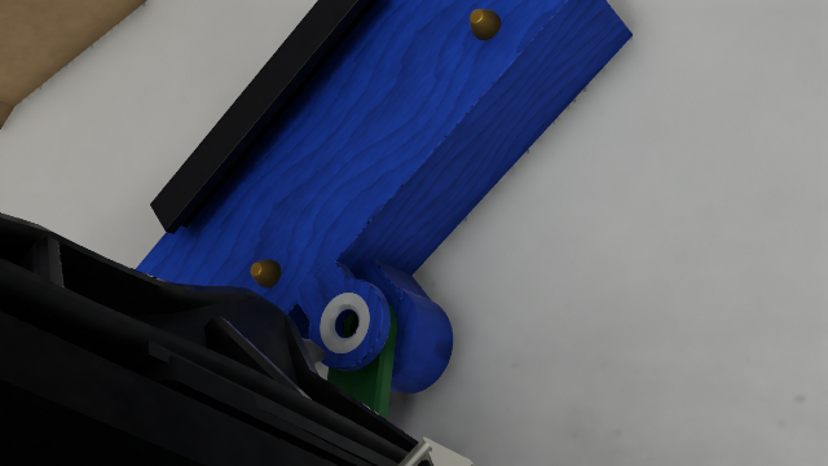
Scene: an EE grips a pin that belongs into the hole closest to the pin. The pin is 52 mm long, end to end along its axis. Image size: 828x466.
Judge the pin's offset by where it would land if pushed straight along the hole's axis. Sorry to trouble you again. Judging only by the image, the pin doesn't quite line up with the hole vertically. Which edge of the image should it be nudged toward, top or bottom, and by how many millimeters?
Top, 9.5 mm
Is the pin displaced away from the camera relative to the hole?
Yes
